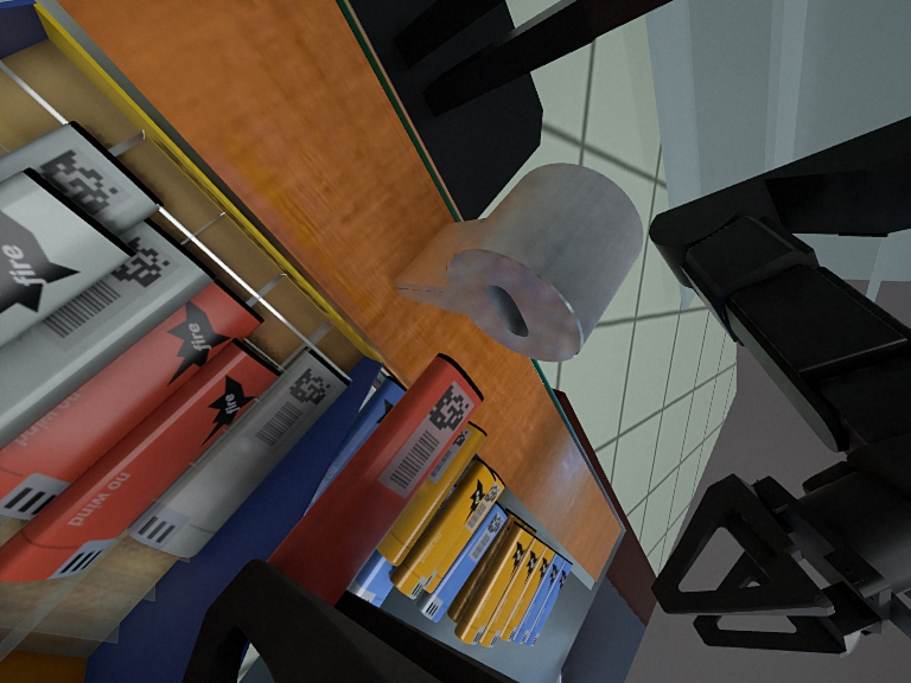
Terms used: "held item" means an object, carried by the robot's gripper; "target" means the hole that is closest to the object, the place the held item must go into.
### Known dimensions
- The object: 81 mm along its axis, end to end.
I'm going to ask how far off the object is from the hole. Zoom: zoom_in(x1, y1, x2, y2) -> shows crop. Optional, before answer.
zoom_in(170, 210, 590, 630)
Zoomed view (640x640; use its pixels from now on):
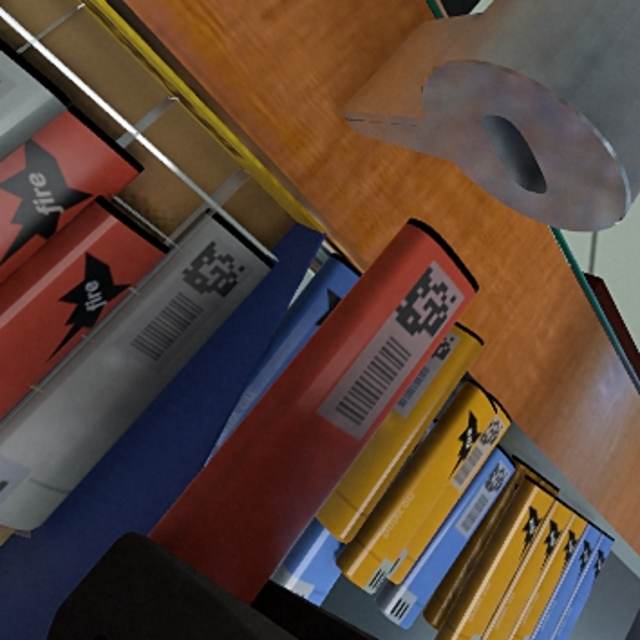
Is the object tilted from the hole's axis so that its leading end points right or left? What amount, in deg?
1° right
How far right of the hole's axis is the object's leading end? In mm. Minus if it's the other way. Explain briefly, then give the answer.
Leading end at (446, 254), hole at (515, 156)
Gap along the axis ≈ 28.8 mm
Pushed straight in, it lands at (518, 157)
Its miss has a component of 3.4 px right
Scale that way ≈ 4.35 px/mm
Offset = 3.4 / 4.35 = 0.8 mm
=> 0.8
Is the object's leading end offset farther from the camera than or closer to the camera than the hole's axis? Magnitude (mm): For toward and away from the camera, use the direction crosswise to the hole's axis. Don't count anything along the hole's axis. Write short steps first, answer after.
Leading end at (446, 254), hole at (515, 156)
Gap along the axis ≈ 28.8 mm
Pushed straight in, it lands at (518, 157)
Its miss has a component of 1.2 px closer to the camera
Scale that way ≈ 2.09 px/mm
Offset = 1.2 / 2.09 = 0.6 mm
=> 0.6 mm closer
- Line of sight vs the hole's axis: 62°
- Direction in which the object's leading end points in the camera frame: [0.60, -0.74, 0.31]
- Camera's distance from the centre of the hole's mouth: 12.4 cm
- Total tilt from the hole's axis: 1°
